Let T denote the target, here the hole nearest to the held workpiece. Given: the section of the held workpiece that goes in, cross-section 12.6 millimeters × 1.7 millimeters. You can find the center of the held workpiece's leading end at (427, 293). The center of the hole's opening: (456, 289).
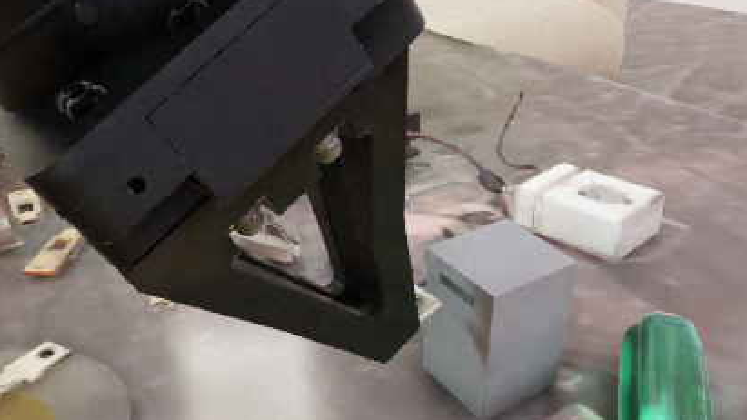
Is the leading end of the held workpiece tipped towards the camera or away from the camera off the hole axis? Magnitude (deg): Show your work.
If it were straight, the held workpiece would be seen about 60° from end-on
It's seen about 72° from end-on
Its rear end leans 72 - 60 = 12° away from the camera, so its leading end points towards the camera
Answer: 12 deg towards
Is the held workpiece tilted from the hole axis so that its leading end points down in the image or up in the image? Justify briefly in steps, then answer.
Leading end at (427, 293)
10 mm back along its center line: (399, 315)
If it were straight, that would be at (396, 305)
The difference has a component of 10.2 px down in the image
At about 3.73 px/mm, that's 10.2 / 3.73 = 2.7 mm
Its rear end leans asin(2.7 / 10) = 16° that way, so its leading end points up in the image
Answer: up
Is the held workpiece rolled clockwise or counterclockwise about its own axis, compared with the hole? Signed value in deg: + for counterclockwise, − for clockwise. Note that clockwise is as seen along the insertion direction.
7
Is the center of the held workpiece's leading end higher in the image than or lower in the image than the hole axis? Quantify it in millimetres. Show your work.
Leading end at (427, 293), hole at (456, 289)
Gap along the axis ≈ 9.6 mm
Pushed straight in, it lands at (454, 282)
Its miss has a component of 7.0 px up in the image
Scale that way ≈ 3.59 px/mm
Offset = 7.0 / 3.59 = 1.9 mm
Answer: 1.9 mm higher
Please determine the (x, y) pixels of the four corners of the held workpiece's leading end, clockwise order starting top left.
(412, 283), (440, 300), (442, 304), (414, 287)
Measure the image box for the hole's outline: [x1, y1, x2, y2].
[441, 273, 472, 306]
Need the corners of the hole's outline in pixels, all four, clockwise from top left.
(441, 273), (472, 297), (471, 306), (441, 282)
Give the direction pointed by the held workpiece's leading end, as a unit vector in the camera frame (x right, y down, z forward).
[0.76, -0.59, 0.26]
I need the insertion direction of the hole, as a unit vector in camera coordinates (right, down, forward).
[0.84, -0.32, 0.44]
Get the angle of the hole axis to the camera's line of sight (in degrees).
58
